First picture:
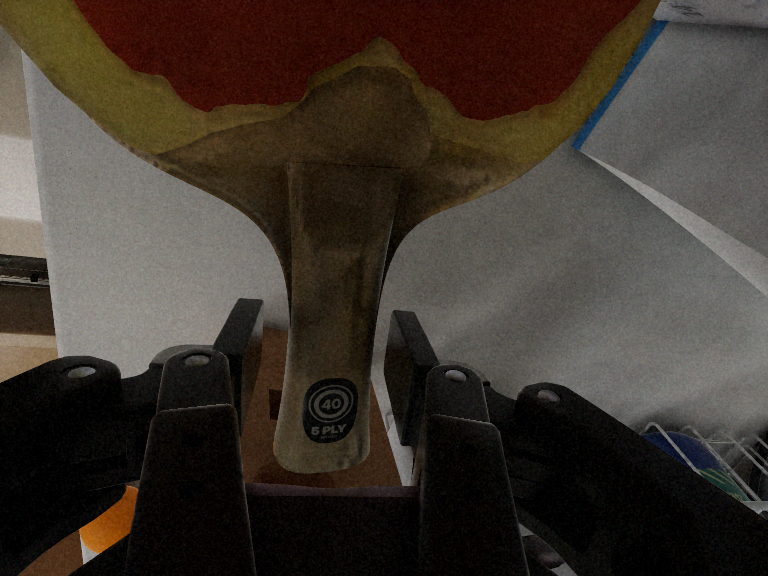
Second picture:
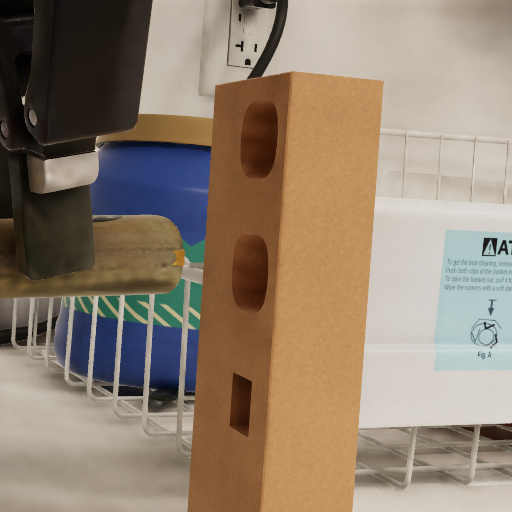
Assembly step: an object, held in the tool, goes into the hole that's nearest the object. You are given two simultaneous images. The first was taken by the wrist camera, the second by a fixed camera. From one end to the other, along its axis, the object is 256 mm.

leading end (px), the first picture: (321, 445)
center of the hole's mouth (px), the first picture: (296, 491)
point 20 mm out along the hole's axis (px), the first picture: (313, 458)
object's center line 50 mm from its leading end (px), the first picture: (335, 330)
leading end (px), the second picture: (157, 254)
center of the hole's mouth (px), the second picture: (249, 272)
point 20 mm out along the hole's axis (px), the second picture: (193, 270)
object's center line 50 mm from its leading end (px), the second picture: (18, 258)
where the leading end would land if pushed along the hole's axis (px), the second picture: (252, 258)
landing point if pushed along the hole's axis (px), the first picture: (291, 502)
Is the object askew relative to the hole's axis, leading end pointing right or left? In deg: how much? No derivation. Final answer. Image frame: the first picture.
right, 15 degrees
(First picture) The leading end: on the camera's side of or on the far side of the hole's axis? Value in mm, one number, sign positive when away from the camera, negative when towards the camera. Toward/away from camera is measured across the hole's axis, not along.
-5.5
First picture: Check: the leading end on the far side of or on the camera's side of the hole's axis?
camera's side
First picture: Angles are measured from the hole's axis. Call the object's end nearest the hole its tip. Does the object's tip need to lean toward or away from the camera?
It needs to lean toward the camera.
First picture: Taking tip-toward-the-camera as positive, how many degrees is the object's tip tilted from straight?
-5 degrees
